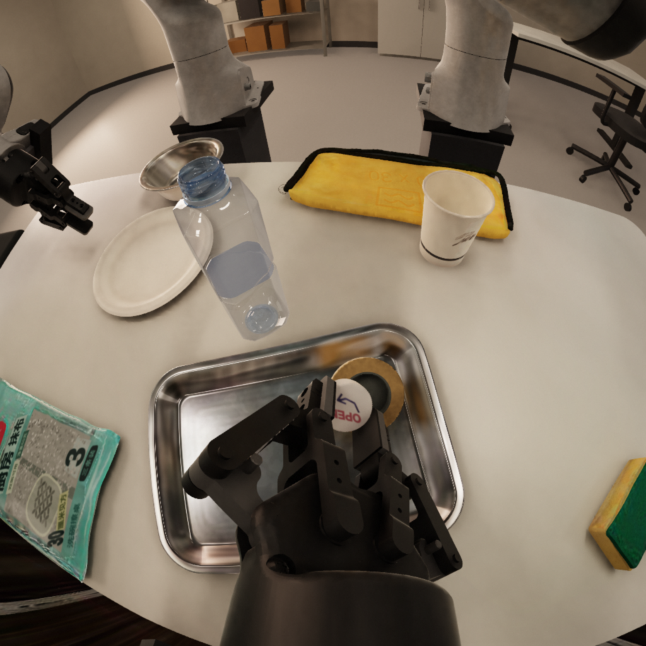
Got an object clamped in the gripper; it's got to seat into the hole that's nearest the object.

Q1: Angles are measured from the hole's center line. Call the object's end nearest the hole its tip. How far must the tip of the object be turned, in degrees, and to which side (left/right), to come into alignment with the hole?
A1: 13 degrees, right
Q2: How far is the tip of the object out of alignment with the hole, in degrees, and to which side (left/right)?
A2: 13 degrees, left
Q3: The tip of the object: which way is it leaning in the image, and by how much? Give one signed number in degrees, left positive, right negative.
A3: 13°
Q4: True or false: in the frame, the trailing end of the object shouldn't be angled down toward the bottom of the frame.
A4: True
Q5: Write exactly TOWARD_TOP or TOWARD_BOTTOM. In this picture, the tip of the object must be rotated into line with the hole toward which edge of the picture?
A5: TOWARD_BOTTOM
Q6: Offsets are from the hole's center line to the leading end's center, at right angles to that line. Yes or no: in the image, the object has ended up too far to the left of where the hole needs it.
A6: Yes
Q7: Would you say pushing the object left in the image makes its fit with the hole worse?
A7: Yes
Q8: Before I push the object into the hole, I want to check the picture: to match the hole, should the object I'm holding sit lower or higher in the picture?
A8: lower
